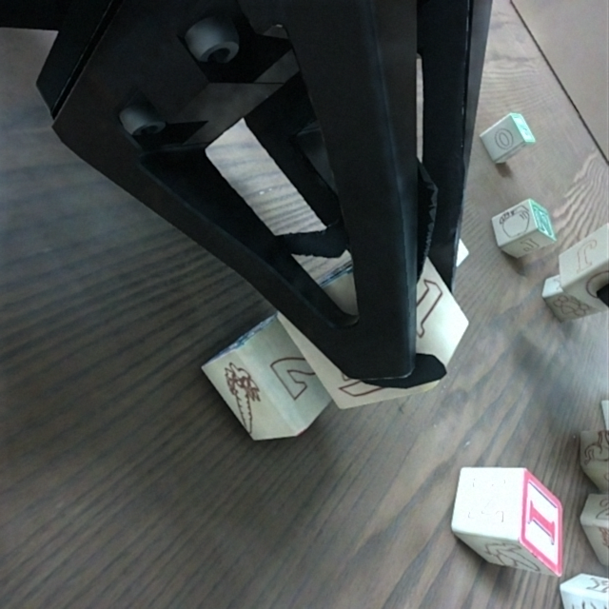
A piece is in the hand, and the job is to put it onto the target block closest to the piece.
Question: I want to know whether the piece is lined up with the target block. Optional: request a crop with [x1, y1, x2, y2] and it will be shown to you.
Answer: [170, 210, 480, 520]
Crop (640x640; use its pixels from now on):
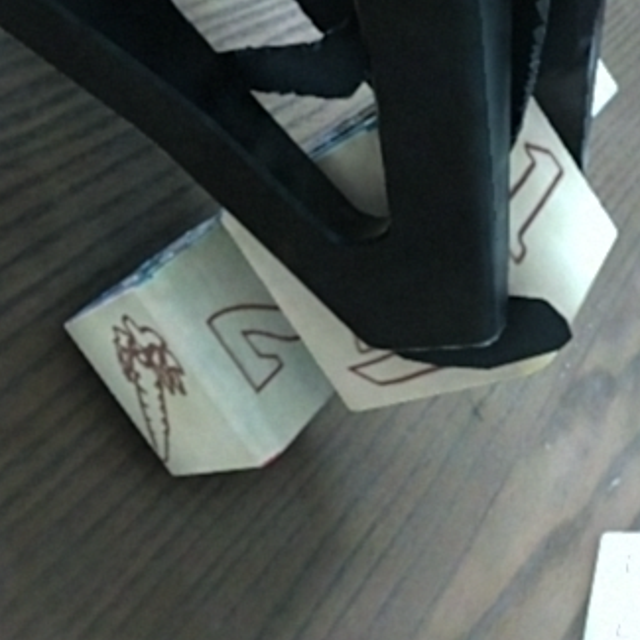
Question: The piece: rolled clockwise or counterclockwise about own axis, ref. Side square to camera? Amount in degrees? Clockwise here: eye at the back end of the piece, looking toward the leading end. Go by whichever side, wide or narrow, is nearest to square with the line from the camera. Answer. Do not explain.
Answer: 14.7° counterclockwise
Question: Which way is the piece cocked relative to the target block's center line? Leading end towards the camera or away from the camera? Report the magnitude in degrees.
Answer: 4.4° towards
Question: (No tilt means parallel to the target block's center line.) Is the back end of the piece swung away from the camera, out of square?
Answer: Yes
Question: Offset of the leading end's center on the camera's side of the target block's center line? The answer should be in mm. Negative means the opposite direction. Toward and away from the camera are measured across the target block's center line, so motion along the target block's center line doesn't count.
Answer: -5.5
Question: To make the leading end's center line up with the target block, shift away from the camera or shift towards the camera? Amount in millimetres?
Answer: 5.5 mm towards
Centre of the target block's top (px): [273, 311]
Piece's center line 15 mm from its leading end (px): [419, 222]
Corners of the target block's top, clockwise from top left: [141, 279], [272, 179], [382, 338], [273, 464]
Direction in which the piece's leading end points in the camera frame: [-0.61, 0.35, 0.71]
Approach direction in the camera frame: [-0.56, 0.33, 0.76]
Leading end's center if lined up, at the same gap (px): [320, 293]
